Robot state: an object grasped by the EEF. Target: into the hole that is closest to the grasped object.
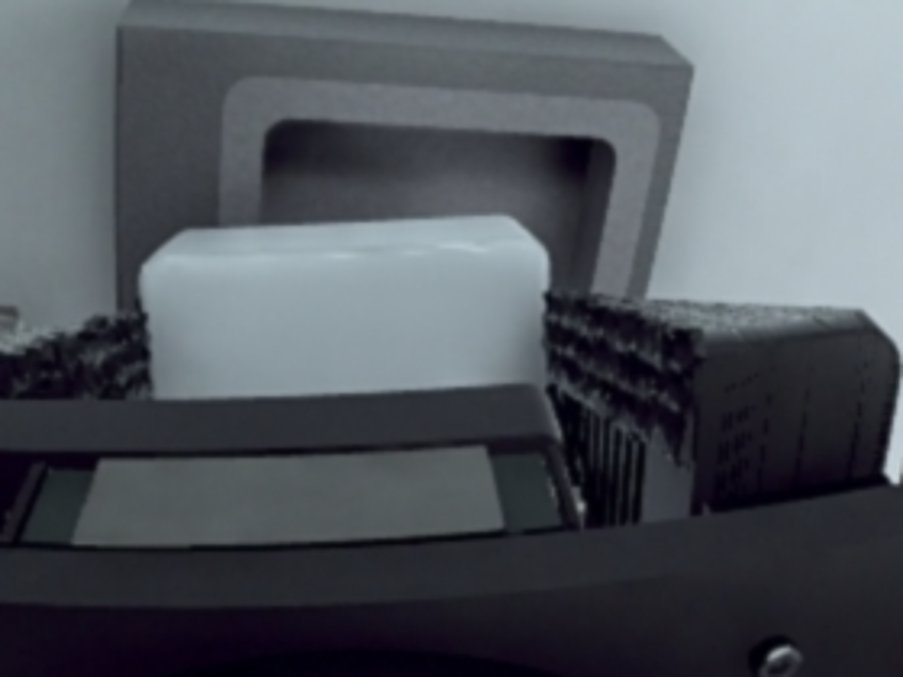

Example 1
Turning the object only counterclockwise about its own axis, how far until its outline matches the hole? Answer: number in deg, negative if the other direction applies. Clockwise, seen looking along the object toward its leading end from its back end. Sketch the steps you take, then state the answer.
Across its leading end, its midline runs from x=179, y=402 to x=529, y=385
Matched to the hole, that would run from x=178, y=381 to x=528, y=406
So it's rolled about 7° counterclockwise
So: -7
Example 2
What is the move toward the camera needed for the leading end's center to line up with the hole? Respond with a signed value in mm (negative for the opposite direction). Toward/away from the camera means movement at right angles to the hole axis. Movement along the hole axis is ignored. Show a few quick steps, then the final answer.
Leading end at x=353, y=396, hole at x=427, y=287
Gap along the axis ≈ 14.5 mm
Pushed straight in, it lands at x=349, y=349
Its miss has a component of 49.5 px away from the camera
Scale that way ≈ 4.74 px/mm
Offset = 49.5 / 4.74 = 10.4 mm
So: 10.4
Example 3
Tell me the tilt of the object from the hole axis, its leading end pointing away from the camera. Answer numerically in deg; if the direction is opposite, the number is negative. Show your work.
If it were straight, the object would be seen about 36° from end-on
It's seen about 17° from end-on
Its back end leans 36 - 17 = 19° toward the camera, so its leading end points away from the camera
So: 19
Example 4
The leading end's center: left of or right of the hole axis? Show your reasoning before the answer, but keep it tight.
Leading end at x=353, y=396, hole at x=427, y=287
Gap along the axis ≈ 14.5 mm
Pushed straight in, it lands at x=349, y=349
Its miss has a component of 87.5 px left
Scale that way ≈ 5.64 px/mm
Offset = 87.5 / 5.64 = 15.5 mm
So: Left
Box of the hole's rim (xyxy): [249, 116, 621, 424]
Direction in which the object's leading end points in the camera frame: [-0.05, -0.02, 1.00]
